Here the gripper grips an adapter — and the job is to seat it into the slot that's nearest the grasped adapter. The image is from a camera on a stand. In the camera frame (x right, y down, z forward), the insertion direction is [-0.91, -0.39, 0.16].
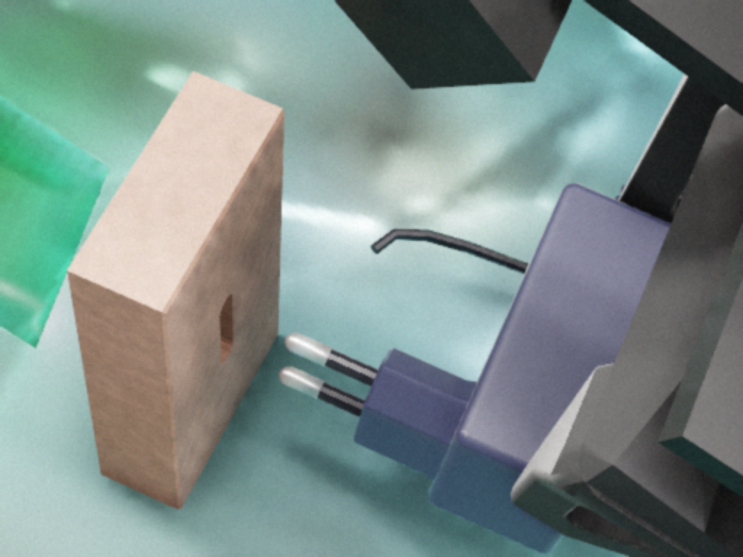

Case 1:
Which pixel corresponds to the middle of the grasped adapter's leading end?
[283, 355]
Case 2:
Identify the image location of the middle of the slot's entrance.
[226, 329]
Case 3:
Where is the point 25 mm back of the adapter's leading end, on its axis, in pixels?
[398, 407]
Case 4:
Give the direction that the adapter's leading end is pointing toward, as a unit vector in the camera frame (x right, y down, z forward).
[-0.91, -0.40, 0.07]
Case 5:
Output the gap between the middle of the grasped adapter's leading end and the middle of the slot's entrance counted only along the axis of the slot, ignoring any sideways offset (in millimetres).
12
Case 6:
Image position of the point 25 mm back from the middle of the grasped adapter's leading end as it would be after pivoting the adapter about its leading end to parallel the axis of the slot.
[398, 406]
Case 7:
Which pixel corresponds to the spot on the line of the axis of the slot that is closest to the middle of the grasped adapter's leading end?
[279, 353]
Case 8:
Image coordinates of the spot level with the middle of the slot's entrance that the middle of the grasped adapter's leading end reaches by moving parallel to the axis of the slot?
[230, 332]
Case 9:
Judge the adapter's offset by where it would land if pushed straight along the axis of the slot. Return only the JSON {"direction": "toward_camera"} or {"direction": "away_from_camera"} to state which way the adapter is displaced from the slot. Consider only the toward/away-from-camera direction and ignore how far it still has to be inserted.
{"direction": "away_from_camera"}
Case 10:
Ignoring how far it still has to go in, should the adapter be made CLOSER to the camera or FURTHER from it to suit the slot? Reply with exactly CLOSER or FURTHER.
CLOSER
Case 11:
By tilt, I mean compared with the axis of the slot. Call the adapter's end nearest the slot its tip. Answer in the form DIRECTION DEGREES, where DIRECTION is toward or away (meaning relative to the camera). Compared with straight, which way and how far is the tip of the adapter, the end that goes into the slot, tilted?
toward 5
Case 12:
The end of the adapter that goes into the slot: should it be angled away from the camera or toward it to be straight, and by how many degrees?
Away from the camera, 5°
